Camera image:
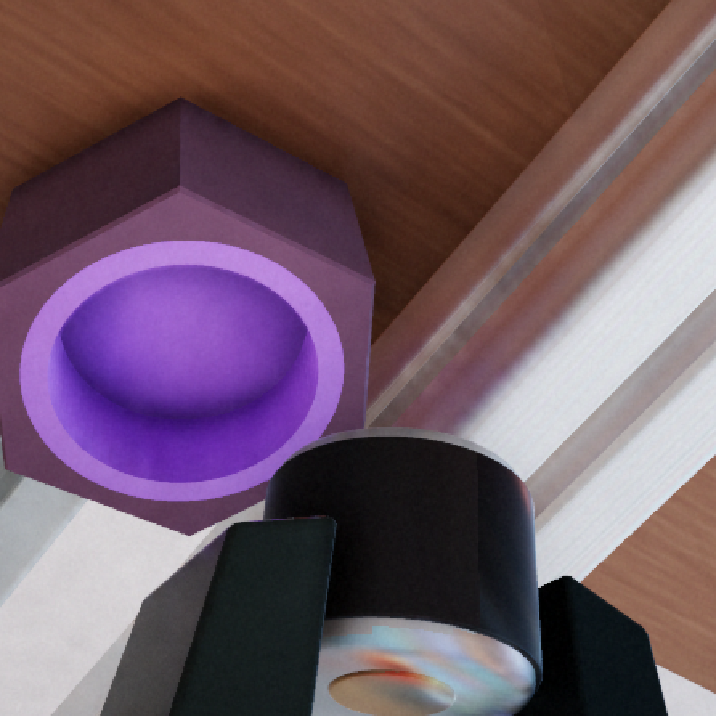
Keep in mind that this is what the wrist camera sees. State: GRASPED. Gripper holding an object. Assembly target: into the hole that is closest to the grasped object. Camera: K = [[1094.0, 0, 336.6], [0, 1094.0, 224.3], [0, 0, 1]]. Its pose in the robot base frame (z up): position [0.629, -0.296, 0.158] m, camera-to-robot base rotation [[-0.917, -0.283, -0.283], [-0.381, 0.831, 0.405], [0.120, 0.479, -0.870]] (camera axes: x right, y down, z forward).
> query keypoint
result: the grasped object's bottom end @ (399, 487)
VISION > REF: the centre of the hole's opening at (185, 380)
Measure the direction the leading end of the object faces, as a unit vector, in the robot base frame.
[-0.04, -0.38, -0.93]
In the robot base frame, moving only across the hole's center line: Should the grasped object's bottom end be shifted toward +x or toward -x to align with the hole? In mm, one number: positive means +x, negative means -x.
+23.9
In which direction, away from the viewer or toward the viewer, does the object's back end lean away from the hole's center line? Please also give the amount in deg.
19° away
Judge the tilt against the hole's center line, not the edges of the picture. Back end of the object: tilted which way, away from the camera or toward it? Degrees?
Away from the camera, 19°
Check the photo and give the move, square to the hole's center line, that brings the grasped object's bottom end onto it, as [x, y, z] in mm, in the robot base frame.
[23.9, 10.9, 0.0]
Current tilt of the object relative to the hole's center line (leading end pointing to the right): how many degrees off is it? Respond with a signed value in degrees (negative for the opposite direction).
+12
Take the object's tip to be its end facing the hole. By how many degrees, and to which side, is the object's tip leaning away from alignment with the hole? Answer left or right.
12 degrees, right
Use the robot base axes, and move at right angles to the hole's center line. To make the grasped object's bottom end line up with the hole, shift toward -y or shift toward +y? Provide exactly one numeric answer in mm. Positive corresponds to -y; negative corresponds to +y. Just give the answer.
-10.9
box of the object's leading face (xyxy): [274, 421, 525, 544]
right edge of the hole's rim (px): (318, 362)
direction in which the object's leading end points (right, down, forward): [0.07, -0.74, 0.66]
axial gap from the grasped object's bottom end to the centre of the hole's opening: 26.5 mm
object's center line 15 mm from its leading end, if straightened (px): (422, 580)
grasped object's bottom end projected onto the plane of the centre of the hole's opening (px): (368, 361)
